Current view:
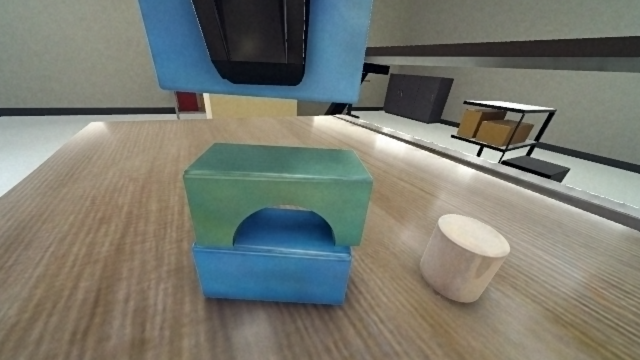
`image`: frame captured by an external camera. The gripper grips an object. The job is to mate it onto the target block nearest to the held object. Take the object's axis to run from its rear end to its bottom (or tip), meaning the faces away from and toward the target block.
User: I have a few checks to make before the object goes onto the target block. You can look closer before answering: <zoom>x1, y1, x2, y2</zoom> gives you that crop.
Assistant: <zoom>60, 0, 390, 330</zoom>
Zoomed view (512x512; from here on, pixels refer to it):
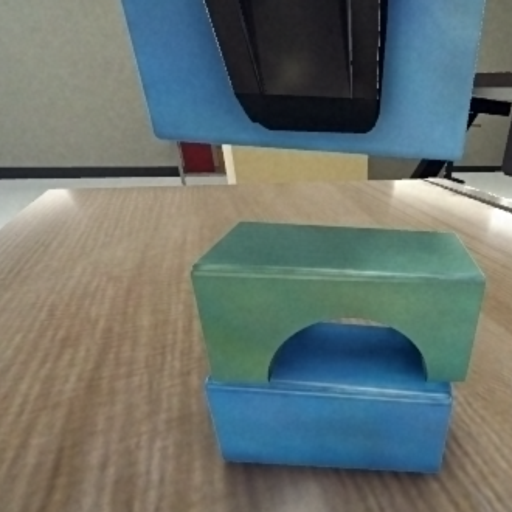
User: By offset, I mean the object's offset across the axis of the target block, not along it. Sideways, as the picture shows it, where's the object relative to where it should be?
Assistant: Too far left
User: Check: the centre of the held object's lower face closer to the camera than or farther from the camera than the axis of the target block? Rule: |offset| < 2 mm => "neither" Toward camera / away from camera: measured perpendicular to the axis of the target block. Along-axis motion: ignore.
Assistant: Farther
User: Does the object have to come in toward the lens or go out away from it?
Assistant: in
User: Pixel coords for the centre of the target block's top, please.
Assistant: (349, 245)
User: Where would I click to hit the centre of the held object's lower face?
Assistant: (323, 144)
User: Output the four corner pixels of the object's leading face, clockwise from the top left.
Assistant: (150, 140), (214, 130), (437, 147), (462, 162)
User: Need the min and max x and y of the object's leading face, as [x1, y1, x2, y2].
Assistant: [150, 130, 462, 162]
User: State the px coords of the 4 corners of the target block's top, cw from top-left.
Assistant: (182, 266), (238, 219), (457, 231), (490, 278)
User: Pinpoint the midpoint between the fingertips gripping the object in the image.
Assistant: (329, 116)
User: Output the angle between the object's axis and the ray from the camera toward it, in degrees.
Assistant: 84°
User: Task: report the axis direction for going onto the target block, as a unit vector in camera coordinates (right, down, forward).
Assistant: [-0.08, 0.88, 0.46]
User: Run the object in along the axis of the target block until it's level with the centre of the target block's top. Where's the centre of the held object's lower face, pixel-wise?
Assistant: (325, 228)
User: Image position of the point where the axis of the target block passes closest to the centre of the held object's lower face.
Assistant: (349, 152)
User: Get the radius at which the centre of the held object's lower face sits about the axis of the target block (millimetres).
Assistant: 13 mm
